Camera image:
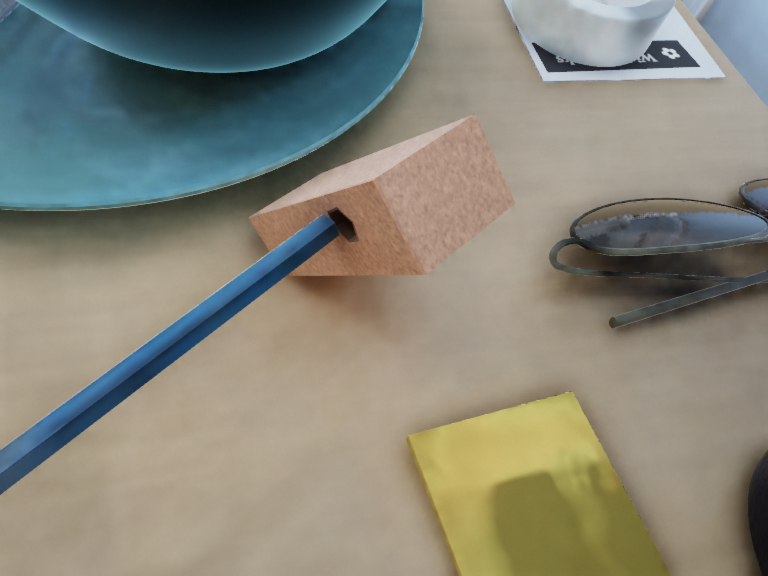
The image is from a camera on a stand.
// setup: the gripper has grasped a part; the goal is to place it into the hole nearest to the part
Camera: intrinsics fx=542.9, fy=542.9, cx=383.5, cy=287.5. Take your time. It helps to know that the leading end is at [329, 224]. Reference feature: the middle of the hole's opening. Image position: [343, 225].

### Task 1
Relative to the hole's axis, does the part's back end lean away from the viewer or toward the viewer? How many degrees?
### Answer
1 deg away

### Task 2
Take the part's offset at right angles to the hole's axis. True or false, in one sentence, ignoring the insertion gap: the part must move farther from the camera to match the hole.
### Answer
False, it must not move farther from the camera.

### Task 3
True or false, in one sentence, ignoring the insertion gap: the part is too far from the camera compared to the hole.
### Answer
True, it is too far from the camera.

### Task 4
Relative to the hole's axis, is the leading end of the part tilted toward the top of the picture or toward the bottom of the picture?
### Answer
Up

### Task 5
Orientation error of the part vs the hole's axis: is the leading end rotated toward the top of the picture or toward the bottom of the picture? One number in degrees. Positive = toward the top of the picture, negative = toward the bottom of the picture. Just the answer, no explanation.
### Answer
3

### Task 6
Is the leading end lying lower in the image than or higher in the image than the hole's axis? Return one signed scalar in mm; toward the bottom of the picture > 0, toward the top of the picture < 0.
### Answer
-2.0

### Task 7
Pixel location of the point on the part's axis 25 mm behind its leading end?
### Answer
[248, 284]

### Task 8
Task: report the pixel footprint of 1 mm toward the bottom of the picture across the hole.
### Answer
4.3

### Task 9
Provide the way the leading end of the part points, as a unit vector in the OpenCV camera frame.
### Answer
[0.69, -0.60, 0.41]

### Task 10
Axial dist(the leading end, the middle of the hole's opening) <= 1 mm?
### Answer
Yes

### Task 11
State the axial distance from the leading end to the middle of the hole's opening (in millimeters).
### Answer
0.4

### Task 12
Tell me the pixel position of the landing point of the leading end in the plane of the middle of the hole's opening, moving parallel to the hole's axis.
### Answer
[331, 223]

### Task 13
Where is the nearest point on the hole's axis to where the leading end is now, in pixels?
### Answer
[342, 225]
